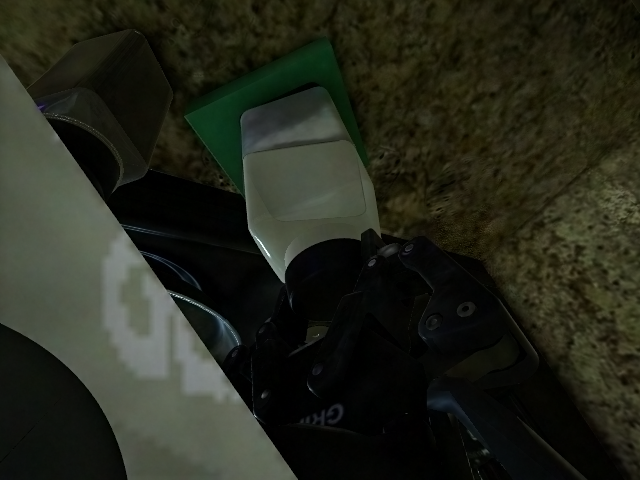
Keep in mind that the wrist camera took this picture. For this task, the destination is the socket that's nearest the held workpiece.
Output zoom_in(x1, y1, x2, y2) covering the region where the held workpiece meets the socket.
zoom_in(170, 10, 500, 340)
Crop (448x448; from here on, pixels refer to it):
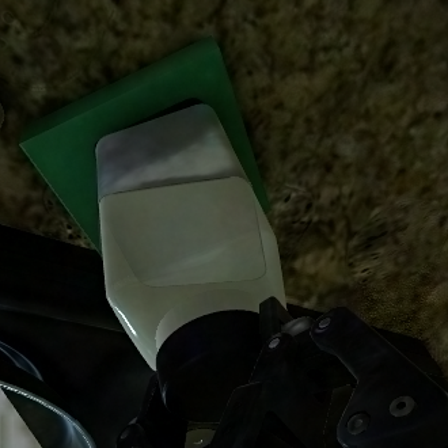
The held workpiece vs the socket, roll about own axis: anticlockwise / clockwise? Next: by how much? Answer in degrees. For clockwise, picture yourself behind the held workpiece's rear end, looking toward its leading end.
7° clockwise
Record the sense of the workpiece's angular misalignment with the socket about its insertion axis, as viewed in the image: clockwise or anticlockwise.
clockwise
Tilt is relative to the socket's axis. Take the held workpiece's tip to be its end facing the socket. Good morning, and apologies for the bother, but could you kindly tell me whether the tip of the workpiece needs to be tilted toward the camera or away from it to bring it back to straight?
Away
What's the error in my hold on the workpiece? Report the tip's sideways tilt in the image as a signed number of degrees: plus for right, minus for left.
-2°
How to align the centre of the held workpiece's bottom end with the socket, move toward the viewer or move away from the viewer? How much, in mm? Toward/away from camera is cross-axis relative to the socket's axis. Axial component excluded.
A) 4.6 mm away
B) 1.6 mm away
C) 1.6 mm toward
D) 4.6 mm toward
A
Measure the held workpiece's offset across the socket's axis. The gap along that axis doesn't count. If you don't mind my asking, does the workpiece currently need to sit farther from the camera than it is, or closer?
farther
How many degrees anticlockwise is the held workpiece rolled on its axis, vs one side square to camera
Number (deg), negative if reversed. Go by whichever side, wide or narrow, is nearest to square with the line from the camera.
+3
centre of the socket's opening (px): (167, 172)
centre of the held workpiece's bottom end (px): (168, 171)
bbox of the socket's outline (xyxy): [85, 91, 239, 237]
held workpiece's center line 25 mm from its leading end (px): (174, 193)
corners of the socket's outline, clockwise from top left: (85, 146), (201, 91), (239, 195), (141, 237)
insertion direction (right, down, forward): [-0.16, -0.70, 0.69]
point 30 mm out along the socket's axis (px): (173, 196)
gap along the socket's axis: 7.2 mm
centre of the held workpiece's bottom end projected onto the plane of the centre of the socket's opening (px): (166, 166)
